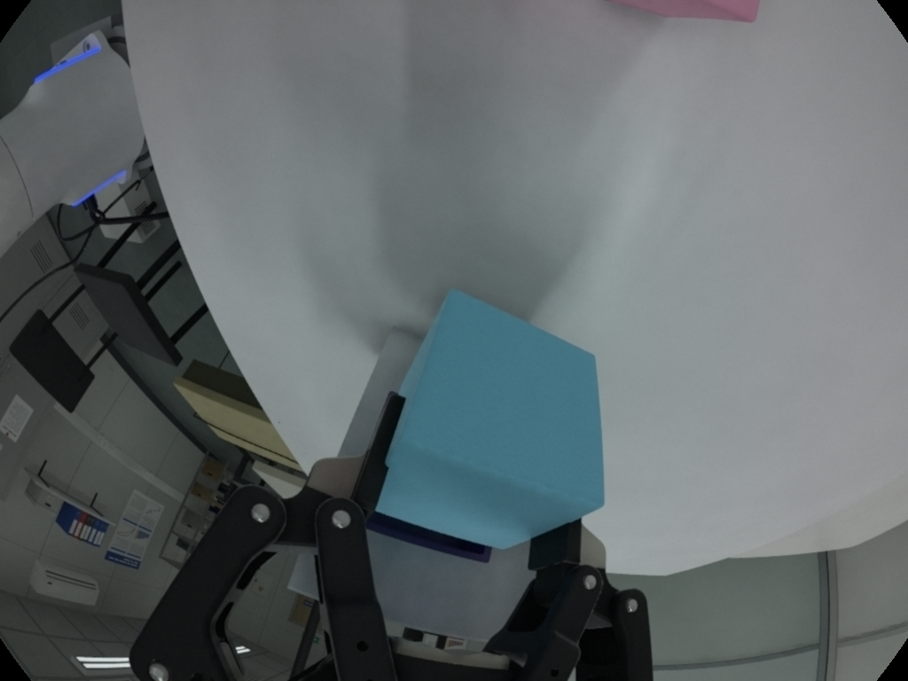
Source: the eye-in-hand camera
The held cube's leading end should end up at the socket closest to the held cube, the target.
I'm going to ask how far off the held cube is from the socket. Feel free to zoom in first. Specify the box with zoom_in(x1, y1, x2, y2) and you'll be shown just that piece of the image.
zoom_in(310, 310, 580, 580)
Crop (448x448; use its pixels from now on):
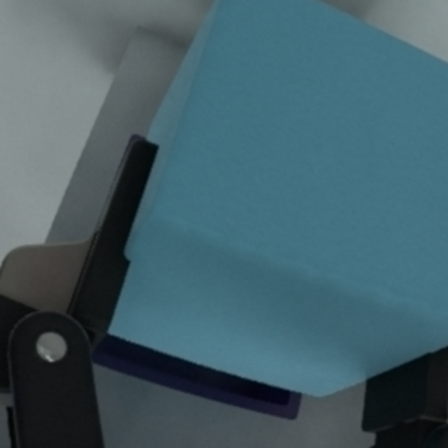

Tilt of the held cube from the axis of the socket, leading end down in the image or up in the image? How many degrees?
5.0 degrees down

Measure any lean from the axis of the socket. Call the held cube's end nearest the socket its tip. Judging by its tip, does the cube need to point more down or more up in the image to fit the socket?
up

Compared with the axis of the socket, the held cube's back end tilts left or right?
right

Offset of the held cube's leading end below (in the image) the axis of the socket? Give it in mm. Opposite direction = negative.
+0.6

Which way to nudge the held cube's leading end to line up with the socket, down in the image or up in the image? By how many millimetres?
0.6 mm up
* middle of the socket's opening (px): (209, 274)
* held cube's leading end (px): (231, 255)
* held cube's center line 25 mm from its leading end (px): (273, 213)
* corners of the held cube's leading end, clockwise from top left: (153, 119), (346, 196), (321, 399), (80, 323)
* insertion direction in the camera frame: [-0.31, 0.57, 0.76]
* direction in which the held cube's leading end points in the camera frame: [-0.37, 0.62, 0.69]
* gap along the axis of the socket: 21.1 mm
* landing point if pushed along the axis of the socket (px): (209, 276)
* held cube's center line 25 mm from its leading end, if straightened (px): (266, 221)
